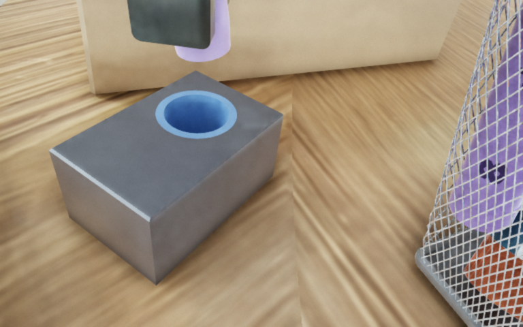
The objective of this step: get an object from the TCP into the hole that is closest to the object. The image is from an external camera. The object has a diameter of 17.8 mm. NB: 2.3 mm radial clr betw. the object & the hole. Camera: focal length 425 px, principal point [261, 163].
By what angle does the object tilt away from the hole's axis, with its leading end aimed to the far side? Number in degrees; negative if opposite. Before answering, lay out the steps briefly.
Leading end at [203, 49]
10 mm back along its center line: [198, 17]
If it were straight, that would be at [204, 17]
The difference has a component of 0.4 px to the far side
At about 1.49 px/mm, that's 0.4 / 1.49 = 0.3 mm
Its top leans asin(0.3 / 10) = 2° that way, so its leading end points to the near side
Answer: -2
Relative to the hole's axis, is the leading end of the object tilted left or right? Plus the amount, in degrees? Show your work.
Leading end at [203, 49]
10 mm back along its center line: [198, 17]
If it were straight, that would be at [204, 17]
The difference has a component of 5.5 px left
At about 3.49 px/mm, that's 5.5 / 3.49 = 1.6 mm
Its top leans asin(1.6 / 10) = 9° that way, so its leading end points right
Answer: right, 9°
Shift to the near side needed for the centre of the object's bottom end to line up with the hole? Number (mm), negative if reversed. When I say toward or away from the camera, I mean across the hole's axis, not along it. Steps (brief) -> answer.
Leading end at [203, 49], hole at [196, 112]
Gap along the axis ≈ 24.4 mm
Pushed straight in, it lands at [202, 113]
Its miss has a component of 0.6 px to the near side
Scale that way ≈ 1.73 px/mm
Offset = 0.6 / 1.73 = 0.3 mm
Answer: -0.3
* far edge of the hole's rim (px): [197, 94]
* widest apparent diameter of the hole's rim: 65 px
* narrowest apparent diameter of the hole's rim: 38 px
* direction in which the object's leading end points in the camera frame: [0.05, 0.74, 0.67]
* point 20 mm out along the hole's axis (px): [197, 61]
